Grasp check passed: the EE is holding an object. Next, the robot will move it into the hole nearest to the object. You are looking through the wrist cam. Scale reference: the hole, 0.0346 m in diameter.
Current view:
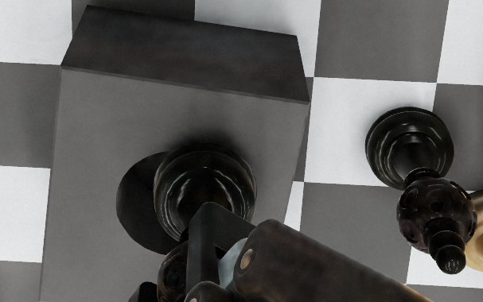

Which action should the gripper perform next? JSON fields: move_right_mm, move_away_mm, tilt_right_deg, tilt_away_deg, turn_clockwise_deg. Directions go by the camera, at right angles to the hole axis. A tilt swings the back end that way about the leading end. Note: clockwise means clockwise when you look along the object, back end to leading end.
{"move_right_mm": -7.6, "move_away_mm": 8.5, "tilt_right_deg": 0, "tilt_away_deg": 0, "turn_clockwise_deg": 0}
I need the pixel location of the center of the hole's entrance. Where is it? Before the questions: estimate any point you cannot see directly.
(177, 205)
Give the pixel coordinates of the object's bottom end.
(205, 188)
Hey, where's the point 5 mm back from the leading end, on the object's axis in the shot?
(204, 197)
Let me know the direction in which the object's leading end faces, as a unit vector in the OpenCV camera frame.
[0.06, -0.38, 0.92]
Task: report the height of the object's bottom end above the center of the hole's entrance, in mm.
3.7
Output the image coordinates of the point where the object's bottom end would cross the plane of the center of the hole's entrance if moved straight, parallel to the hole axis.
(205, 181)
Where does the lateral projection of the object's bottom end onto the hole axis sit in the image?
(176, 212)
